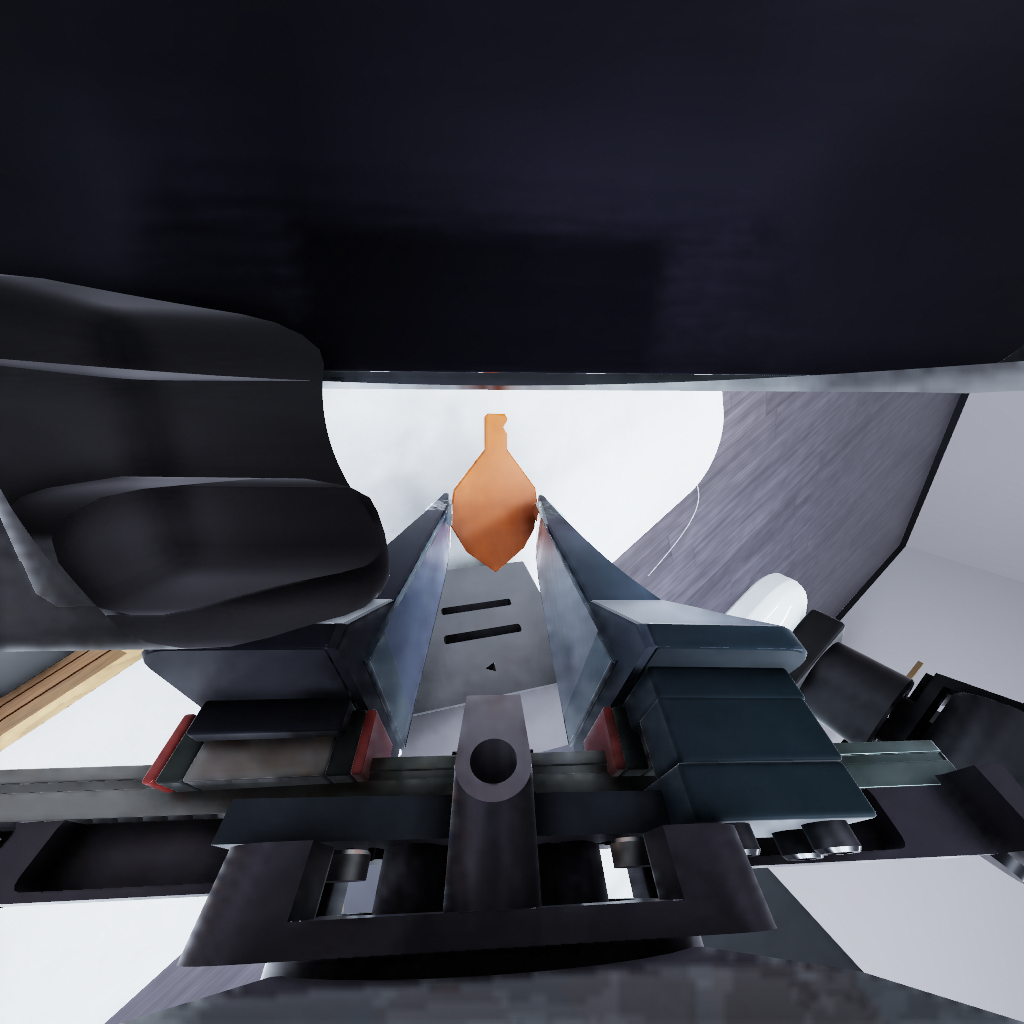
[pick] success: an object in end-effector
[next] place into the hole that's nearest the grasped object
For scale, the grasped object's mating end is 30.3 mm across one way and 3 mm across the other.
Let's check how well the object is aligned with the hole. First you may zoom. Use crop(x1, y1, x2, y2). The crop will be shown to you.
crop(350, 360, 670, 680)
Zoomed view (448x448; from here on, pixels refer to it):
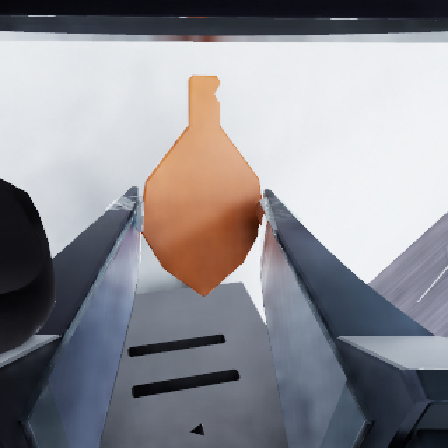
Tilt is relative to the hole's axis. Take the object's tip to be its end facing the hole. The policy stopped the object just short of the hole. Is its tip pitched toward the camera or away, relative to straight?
Its tip is pitched toward the camera.
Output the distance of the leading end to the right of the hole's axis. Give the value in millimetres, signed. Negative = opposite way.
5
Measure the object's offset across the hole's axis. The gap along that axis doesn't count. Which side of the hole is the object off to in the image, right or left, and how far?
Right, 5 mm
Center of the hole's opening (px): (187, 382)
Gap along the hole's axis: 30 mm
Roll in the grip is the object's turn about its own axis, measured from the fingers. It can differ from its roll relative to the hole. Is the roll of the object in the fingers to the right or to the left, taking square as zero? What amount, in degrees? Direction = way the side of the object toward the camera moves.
Right, 12.1°
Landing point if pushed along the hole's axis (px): (202, 378)
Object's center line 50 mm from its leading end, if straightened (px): (205, 110)
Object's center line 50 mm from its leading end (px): (203, 106)
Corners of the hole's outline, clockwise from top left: (131, 386), (237, 368), (241, 379), (132, 398)
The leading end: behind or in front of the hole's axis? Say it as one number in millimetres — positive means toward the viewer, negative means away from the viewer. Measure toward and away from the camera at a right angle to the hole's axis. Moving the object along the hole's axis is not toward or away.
-2
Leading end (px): (203, 294)
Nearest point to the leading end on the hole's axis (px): (186, 298)
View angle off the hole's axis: 46.2°
